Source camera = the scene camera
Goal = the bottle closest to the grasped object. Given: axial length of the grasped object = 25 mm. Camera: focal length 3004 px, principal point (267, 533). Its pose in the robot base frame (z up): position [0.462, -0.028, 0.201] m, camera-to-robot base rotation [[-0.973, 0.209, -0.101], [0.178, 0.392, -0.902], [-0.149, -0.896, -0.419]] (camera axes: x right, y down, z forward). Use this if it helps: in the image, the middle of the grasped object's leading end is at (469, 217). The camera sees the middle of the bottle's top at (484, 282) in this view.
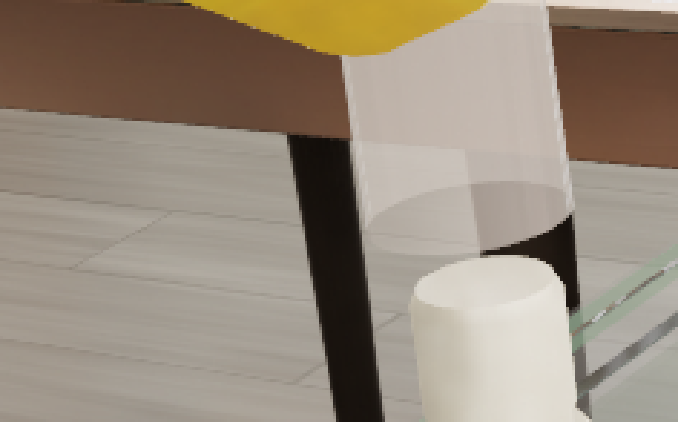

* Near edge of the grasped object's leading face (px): (473, 252)
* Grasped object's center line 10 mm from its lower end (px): (452, 95)
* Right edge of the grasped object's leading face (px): (573, 202)
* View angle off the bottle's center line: 69°
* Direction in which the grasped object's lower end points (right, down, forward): [0.16, 0.90, 0.41]
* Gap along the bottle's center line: 8.2 mm
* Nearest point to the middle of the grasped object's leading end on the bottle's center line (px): (472, 186)
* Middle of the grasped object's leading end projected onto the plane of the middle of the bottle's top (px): (481, 314)
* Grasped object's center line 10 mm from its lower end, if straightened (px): (453, 95)
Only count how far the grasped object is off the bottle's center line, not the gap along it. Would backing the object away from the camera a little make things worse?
No
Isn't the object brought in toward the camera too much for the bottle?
Yes
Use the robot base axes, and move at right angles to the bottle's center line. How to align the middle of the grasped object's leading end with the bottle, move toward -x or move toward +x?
-x
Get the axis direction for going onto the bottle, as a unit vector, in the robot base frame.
[0.00, 0.00, -1.00]
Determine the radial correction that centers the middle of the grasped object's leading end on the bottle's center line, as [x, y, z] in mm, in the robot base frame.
[-2.0, -6.9, 0.0]
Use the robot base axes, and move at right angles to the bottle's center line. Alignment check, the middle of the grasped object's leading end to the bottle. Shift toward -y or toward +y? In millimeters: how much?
-y, 6.9 mm
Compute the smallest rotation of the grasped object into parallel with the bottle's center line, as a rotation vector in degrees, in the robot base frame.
[0, 0, 0]
